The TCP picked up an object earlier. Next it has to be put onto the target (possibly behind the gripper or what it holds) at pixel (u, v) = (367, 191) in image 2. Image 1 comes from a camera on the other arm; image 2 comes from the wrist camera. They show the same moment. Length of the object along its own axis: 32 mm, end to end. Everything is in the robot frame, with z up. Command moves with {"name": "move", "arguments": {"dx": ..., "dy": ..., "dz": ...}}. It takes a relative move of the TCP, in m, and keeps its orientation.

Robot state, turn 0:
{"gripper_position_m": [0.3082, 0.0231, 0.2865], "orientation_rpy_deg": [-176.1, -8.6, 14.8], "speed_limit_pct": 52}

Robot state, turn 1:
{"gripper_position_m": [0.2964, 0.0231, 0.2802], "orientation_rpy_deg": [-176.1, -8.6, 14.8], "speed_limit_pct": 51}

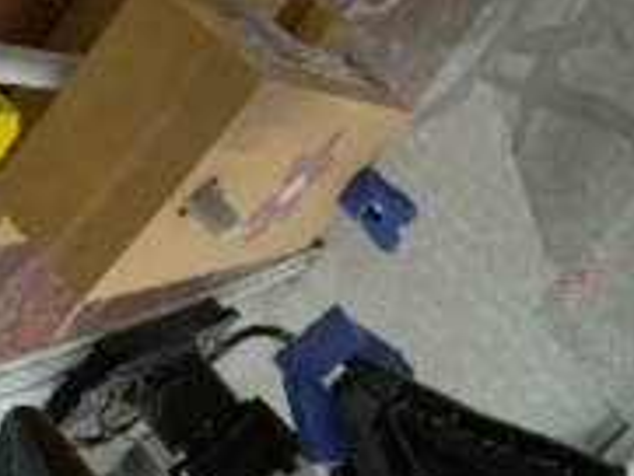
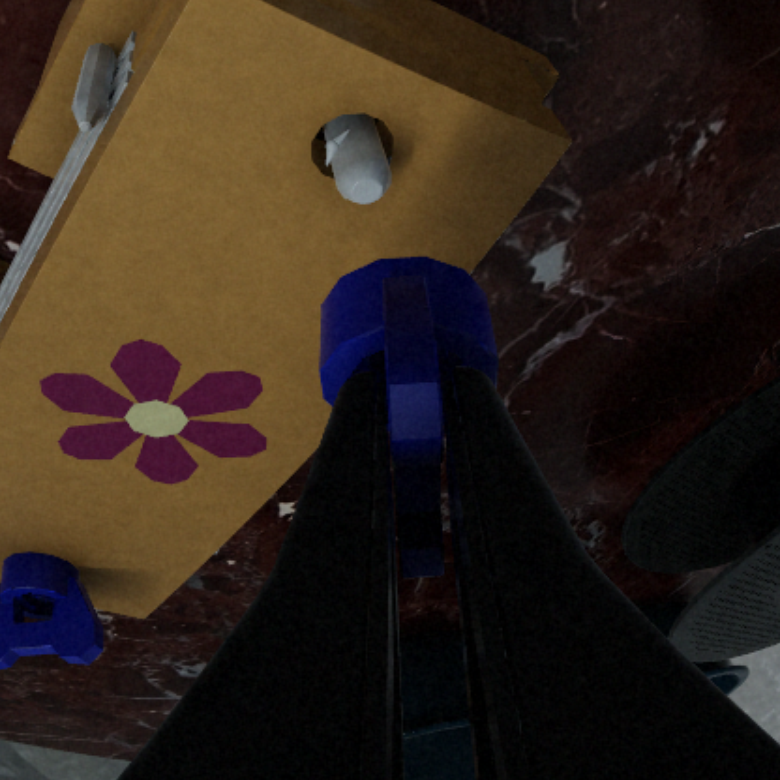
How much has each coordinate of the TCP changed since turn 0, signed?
[-0.0118, 0.0000, -0.0063]
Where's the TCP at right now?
[0.2964, 0.0231, 0.2802]
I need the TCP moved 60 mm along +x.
{"name": "move", "arguments": {"dx": 0.0600, "dy": 0.0000, "dz": 0.0000}}
